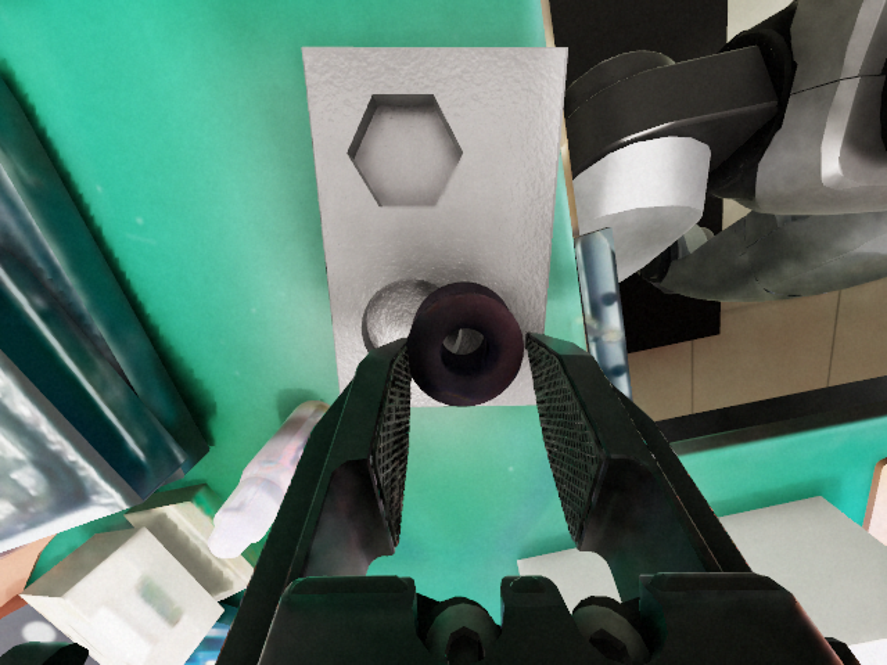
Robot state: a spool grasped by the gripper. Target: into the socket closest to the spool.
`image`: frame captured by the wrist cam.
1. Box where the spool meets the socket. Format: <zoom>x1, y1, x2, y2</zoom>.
<zoom>310, 30, 690, 410</zoom>
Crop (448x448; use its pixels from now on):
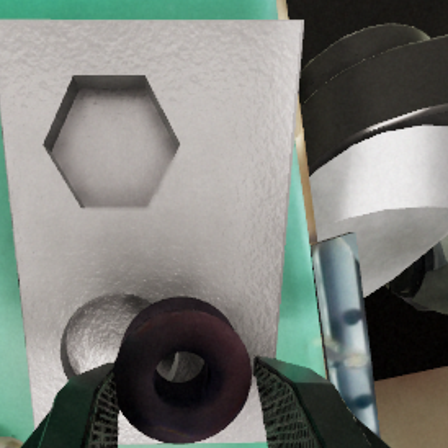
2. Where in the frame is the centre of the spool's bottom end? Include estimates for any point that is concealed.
(179, 358)
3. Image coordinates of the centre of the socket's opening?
(119, 354)
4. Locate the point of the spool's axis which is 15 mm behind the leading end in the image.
(184, 378)
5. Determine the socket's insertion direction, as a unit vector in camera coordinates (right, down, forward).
[-0.02, -0.30, 0.95]
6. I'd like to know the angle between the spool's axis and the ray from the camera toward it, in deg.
19 degrees
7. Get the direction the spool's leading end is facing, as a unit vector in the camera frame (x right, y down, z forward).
[-0.02, -0.32, 0.95]
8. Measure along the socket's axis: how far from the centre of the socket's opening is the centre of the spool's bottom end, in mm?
12.4 mm
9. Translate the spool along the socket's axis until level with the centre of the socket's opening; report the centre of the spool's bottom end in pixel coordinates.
(176, 345)
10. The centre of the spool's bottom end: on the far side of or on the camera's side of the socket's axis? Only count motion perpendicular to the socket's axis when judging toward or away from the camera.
Camera's side
